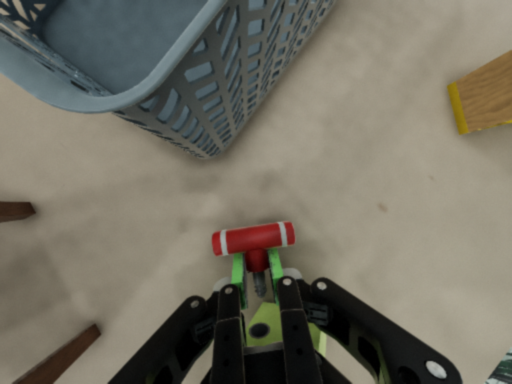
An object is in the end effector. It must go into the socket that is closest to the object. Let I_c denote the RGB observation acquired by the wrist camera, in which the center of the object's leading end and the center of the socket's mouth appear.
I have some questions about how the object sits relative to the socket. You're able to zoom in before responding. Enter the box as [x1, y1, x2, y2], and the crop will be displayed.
[190, 250, 320, 380]
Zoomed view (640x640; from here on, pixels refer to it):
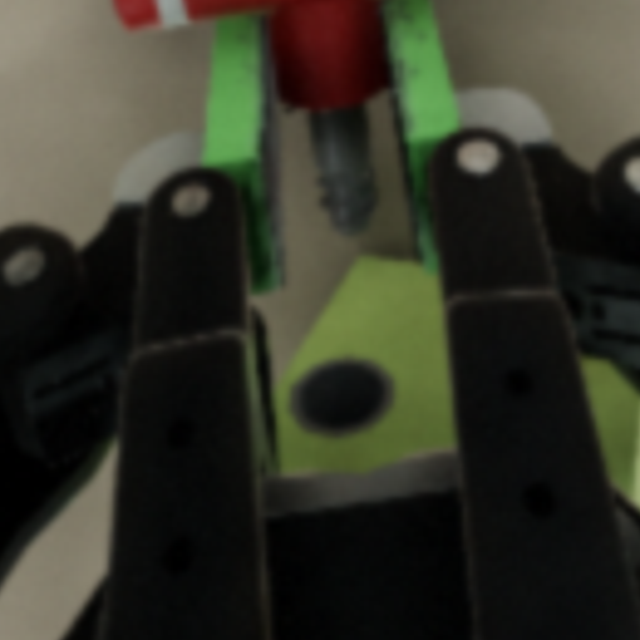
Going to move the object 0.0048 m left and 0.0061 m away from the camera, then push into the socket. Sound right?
No. That move goes the wrong way. Shift the object 0.0048 m left and 0.0061 m towards the camera. Then guide it straight in.
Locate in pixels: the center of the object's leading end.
[352, 228]
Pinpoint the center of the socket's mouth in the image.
[341, 394]
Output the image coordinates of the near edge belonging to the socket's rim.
[344, 428]
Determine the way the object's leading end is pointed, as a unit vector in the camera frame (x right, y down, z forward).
[0.13, 0.99, -0.02]
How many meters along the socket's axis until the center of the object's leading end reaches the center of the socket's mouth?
0.0217 m
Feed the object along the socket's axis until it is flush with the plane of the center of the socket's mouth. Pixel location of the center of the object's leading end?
[368, 362]
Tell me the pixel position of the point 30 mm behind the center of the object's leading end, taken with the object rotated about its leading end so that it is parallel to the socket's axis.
[331, 43]
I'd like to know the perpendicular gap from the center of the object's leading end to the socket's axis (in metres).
0.0078 m
